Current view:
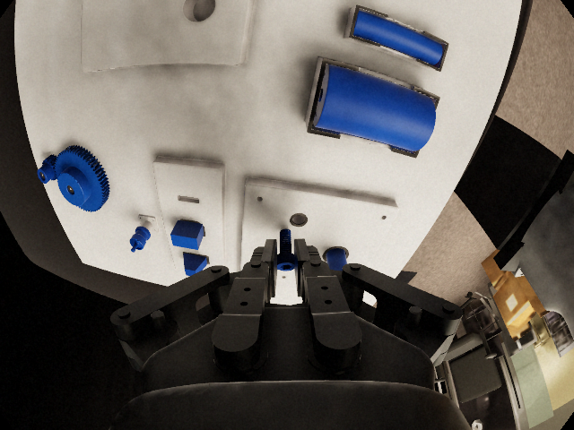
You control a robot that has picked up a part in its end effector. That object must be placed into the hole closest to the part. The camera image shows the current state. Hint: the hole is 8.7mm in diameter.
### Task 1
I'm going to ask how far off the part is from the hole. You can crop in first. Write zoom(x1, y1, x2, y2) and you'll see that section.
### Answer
zoom(250, 180, 350, 280)
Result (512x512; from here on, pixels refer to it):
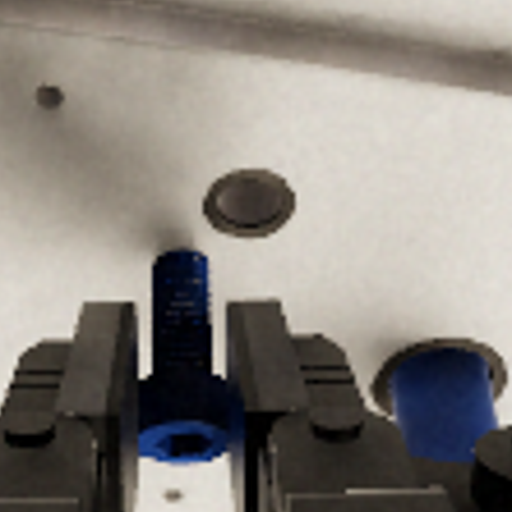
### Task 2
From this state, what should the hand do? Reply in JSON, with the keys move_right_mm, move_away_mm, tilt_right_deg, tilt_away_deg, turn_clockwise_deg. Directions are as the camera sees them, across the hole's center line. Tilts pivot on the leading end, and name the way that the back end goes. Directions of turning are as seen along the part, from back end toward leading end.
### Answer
{"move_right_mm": 9.6, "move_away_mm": -8.0, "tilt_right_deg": -2, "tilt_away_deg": -12, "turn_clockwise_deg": 0}
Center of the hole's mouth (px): [249, 204]
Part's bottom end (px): [180, 263]
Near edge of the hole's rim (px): [250, 179]
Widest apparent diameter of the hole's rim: 65 px
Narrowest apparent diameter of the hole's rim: 48 px
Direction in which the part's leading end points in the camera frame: [-0.02, -0.78, 0.63]
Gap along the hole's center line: 3.3 mm
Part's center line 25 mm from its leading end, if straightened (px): [175, 399]
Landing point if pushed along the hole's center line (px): [180, 247]
